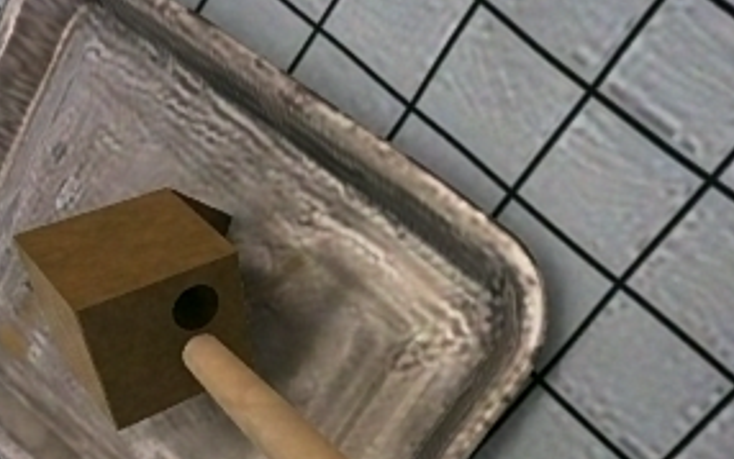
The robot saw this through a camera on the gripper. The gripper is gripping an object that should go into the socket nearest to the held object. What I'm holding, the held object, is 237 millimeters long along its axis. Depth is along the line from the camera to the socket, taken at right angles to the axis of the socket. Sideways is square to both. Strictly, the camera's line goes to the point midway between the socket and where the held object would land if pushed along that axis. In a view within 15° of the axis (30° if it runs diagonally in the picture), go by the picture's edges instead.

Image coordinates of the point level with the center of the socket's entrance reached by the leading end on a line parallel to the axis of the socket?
[177, 326]

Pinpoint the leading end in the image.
[200, 351]

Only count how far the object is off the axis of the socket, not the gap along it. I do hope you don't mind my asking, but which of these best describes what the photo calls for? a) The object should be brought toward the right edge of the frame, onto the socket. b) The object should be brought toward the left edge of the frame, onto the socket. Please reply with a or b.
a

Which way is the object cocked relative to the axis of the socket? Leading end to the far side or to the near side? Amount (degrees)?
Far side, 6.6°

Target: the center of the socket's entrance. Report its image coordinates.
[196, 308]

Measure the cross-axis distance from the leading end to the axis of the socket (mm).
8 mm
